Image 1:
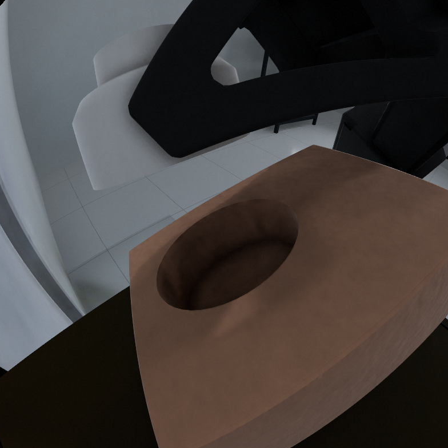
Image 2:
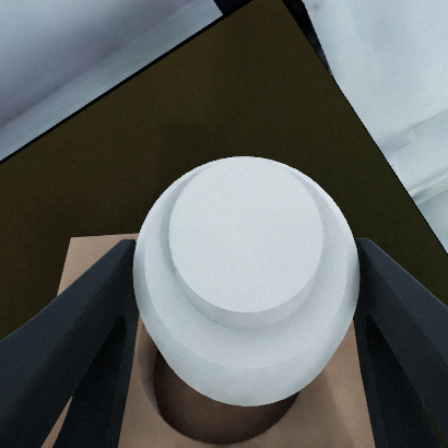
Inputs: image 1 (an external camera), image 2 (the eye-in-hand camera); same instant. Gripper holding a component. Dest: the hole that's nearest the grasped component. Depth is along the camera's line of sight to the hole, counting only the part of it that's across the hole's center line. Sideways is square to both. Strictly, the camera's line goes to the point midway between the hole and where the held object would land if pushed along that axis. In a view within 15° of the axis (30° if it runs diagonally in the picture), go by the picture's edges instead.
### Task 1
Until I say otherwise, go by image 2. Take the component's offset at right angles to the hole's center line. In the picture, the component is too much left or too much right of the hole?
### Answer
Too much right

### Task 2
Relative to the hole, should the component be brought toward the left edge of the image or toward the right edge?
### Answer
It should be brought toward the left edge.

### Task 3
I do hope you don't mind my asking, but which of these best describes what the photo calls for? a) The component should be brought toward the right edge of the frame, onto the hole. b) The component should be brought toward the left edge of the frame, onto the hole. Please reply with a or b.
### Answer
b

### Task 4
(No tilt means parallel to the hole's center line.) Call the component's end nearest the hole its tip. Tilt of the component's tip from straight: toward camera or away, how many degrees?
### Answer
Away, 10°

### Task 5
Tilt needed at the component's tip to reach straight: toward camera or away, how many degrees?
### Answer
Toward, 10°
